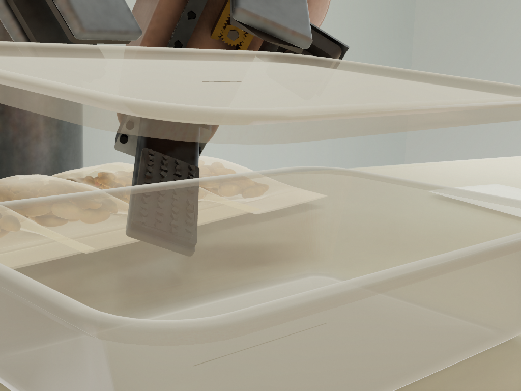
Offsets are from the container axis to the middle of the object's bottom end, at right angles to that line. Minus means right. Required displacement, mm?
-3.4 mm
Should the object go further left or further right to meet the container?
right
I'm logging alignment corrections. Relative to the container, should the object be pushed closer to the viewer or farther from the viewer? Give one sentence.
It should be pushed farther from the viewer.
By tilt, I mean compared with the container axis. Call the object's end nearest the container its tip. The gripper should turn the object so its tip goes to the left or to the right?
So the tip goes to the right.
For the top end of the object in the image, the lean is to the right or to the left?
right
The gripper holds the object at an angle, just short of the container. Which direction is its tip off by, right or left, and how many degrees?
Left, 4 degrees
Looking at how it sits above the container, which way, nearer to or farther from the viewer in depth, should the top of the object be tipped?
Away from the viewer
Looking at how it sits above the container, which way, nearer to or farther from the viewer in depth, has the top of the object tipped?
Toward the viewer
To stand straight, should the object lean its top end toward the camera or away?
away
